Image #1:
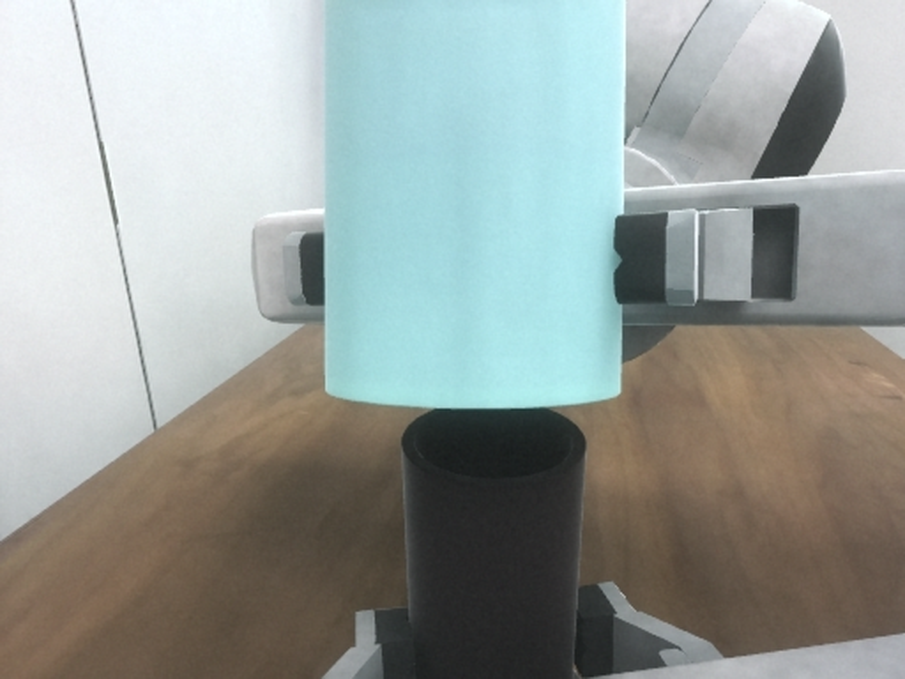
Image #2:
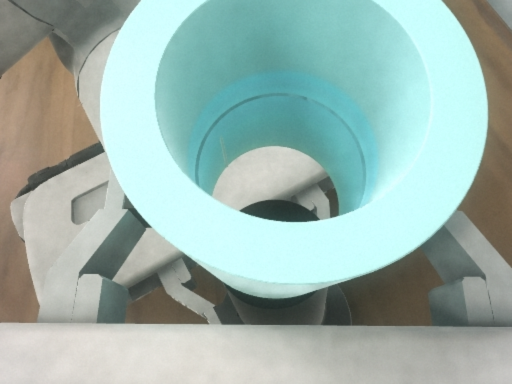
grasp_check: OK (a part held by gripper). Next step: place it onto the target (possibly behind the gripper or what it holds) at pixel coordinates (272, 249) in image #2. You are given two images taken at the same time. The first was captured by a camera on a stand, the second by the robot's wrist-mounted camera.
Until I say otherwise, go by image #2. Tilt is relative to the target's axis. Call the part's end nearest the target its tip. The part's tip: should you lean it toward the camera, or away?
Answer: toward
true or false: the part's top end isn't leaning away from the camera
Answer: true
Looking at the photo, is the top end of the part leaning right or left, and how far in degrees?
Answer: Right, 3°
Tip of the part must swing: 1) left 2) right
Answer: 2
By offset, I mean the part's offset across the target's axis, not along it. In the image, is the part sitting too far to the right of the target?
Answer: Yes
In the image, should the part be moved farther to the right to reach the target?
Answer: No
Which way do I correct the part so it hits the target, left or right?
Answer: left
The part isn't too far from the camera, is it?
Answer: Yes, it is.
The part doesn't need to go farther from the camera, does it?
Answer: No, it doesn't.
